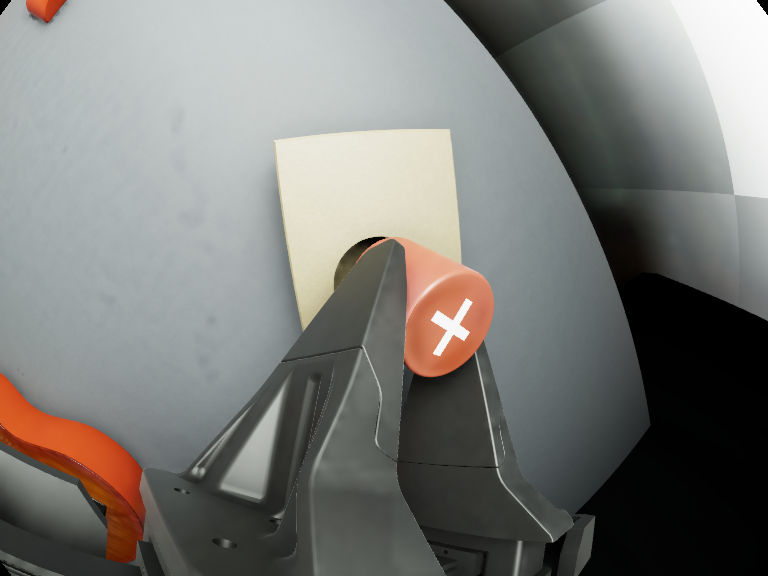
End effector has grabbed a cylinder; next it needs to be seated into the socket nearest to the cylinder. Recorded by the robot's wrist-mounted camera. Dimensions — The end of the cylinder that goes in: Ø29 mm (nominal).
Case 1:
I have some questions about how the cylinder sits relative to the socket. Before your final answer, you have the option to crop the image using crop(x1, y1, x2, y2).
crop(290, 160, 500, 370)
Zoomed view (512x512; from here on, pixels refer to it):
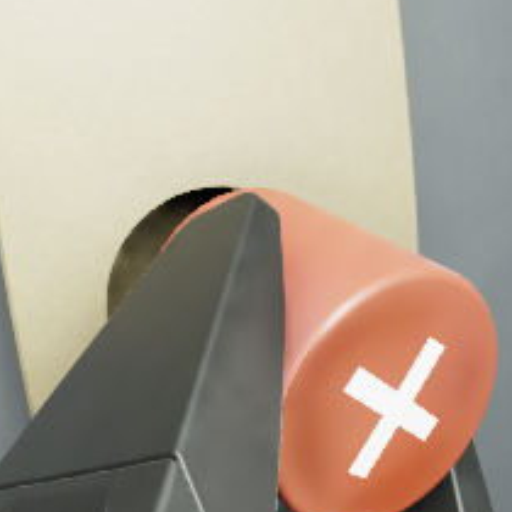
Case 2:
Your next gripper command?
Swing the cylinder's rear end 12 degrees left and 9 degrees up in the image, pivoting on its leading end. Move the cylinder 2 mm left and 2 mm down in the image. Then push it straight in.
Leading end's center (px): (243, 295)
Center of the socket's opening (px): (219, 301)
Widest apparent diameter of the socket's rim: 226 px
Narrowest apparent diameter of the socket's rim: 214 px
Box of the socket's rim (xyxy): [106, 186, 324, 408]
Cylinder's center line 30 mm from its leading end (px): (390, 398)
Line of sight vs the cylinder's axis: 37 degrees
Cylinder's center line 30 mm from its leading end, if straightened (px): (339, 362)
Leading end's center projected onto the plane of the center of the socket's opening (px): (231, 287)
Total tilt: 15 degrees
